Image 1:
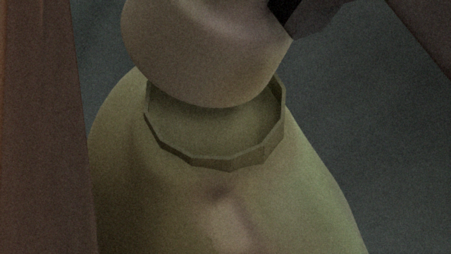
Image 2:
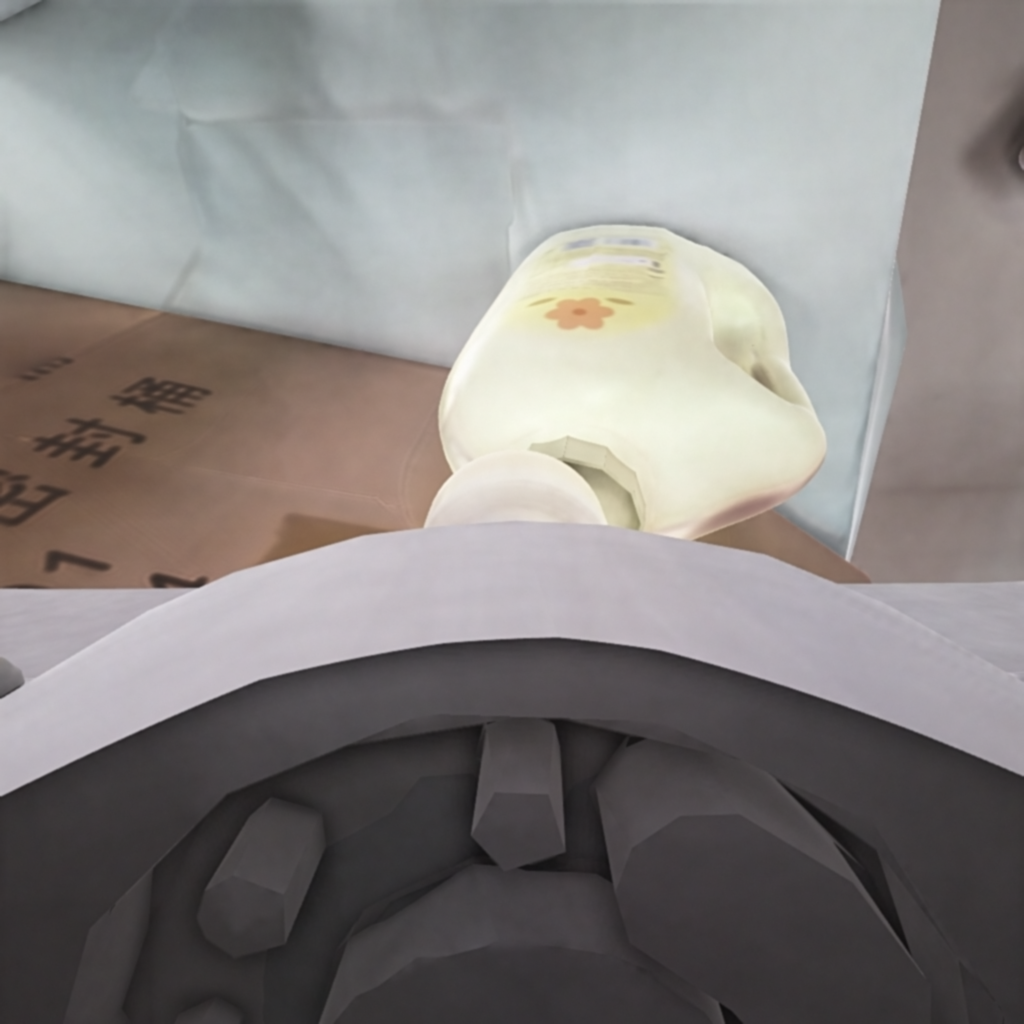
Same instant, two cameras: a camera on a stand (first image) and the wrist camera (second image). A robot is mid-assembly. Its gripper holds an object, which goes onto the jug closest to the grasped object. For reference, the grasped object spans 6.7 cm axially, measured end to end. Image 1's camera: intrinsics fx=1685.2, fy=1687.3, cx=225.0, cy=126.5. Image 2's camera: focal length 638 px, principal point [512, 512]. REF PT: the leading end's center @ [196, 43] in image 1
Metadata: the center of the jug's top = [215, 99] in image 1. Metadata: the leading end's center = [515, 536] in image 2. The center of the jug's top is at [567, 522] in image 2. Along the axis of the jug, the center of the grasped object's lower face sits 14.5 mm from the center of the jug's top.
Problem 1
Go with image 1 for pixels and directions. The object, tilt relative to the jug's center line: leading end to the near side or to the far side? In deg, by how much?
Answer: near side, 3.4 degrees
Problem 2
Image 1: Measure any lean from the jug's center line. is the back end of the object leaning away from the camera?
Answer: yes
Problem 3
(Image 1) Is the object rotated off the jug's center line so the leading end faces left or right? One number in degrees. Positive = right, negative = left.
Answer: -21.6
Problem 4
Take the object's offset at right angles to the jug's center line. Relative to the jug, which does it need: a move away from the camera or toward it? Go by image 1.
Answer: toward
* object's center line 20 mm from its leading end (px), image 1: [217, 8]
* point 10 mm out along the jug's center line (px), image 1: [215, 83]
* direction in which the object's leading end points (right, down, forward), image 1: [-0.37, 0.57, 0.74]
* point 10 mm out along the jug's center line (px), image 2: [564, 540]
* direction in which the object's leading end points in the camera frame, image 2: [0.01, -0.27, 0.96]
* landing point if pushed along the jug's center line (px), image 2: [523, 511]
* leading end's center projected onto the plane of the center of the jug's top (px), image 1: [196, 67]
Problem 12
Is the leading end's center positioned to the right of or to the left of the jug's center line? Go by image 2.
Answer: left
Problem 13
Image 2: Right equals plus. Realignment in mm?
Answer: 16 mm
